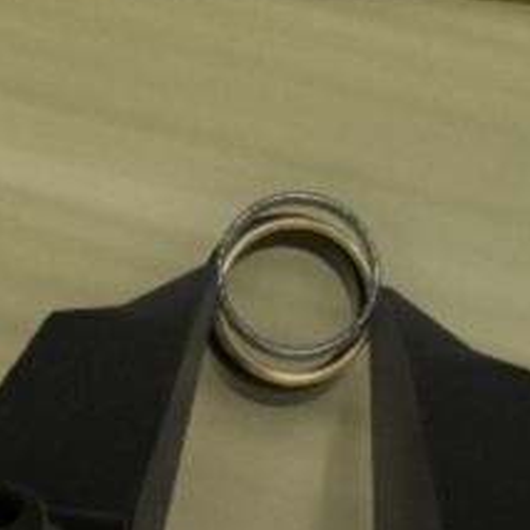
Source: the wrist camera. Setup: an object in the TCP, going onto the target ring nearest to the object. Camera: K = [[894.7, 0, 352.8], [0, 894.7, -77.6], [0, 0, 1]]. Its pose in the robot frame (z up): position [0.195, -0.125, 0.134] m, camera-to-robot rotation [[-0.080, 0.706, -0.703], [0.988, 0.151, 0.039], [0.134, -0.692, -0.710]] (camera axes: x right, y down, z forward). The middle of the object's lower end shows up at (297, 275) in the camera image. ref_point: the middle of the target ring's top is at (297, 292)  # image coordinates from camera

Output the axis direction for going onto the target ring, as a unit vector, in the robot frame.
[0.00, 0.00, -1.00]
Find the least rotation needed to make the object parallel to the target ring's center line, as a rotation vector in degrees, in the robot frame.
[-1, -1, 0]
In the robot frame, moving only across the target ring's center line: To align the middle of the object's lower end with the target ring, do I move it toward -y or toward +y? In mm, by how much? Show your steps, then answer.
Move to the right ≈ 0.4 mm, along [0.09, 1.00, 0.00]
Move away from the viewer ≈ -1.0 mm, along [-1.00, 0.09, 0.00]
y: 0.4 × 1.0 + -1.0 × 0.09 = 0.3 mm
=> 0.3 mm +y
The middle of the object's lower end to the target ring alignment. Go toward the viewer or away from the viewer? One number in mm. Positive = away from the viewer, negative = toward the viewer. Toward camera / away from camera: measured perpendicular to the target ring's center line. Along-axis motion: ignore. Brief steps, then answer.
Leading end at (297, 275), target ring at (297, 292)
Gap along the axis ≈ 2.8 mm
Pushed straight on, it lands at (295, 284)
Its miss has a component of 7.4 px away from the viewer
Scale that way ≈ 7.71 px/mm
Offset = 7.4 / 7.71 = 1.0 mm
=> -1.0
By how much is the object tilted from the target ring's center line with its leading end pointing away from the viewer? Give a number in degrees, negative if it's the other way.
1
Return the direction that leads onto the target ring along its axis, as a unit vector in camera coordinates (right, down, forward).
[-0.13, 0.69, 0.71]
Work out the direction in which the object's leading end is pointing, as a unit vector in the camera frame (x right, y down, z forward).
[-0.12, 0.68, 0.72]
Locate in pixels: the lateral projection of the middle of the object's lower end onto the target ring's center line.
(298, 283)
